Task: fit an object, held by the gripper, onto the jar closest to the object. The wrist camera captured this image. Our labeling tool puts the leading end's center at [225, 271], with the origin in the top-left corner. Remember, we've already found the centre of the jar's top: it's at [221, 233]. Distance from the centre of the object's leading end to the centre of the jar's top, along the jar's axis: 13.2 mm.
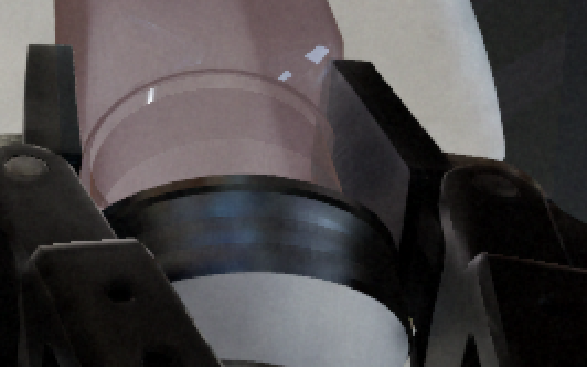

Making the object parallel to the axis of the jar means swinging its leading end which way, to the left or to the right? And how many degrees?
left, 1.9°
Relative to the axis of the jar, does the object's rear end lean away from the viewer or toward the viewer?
away
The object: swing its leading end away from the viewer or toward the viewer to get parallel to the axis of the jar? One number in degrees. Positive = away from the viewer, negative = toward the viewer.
9.5
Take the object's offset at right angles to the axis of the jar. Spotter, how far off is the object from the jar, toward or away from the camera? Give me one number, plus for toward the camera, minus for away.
+8 mm
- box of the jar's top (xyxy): [95, 140, 348, 316]
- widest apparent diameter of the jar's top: 255 px
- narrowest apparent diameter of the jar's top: 176 px
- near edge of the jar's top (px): [207, 140]
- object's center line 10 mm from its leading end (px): [233, 344]
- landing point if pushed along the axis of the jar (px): [214, 196]
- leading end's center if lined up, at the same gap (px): [232, 309]
